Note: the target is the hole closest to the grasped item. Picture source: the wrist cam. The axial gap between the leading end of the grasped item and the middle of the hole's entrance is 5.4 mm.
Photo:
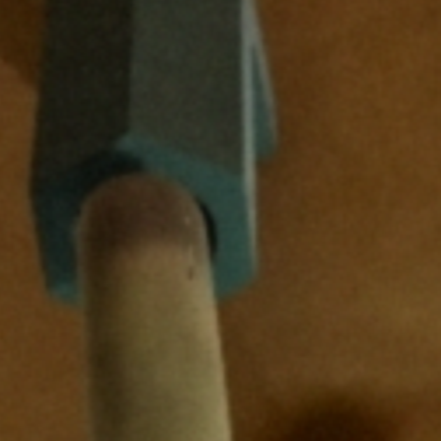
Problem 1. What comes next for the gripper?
Tilt the grasped item's rear end 4 degrees left and 3 degrees to the near side, pivoting on its leading end. Move the grasped item 6.6 mm to the far side. Then push it straight in.
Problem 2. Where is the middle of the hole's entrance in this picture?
x=144, y=238
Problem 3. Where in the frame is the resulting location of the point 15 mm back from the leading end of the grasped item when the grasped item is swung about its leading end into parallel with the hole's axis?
x=135, y=307
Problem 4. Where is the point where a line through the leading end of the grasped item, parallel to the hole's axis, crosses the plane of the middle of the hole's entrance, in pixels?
x=140, y=177
